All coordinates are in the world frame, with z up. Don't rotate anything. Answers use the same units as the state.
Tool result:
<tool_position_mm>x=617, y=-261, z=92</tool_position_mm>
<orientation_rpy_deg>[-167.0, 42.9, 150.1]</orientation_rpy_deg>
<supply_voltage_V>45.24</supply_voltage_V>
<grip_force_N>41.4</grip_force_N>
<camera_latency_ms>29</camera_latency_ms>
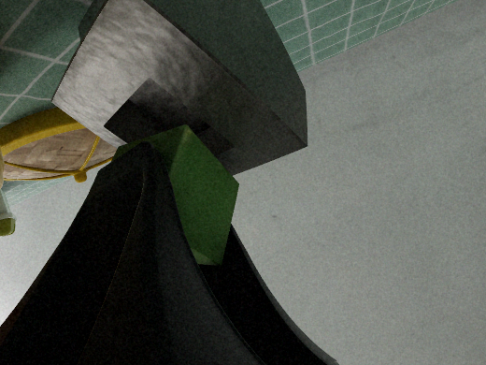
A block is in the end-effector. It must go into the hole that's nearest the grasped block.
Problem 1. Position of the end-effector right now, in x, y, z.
x=617, y=-261, z=92
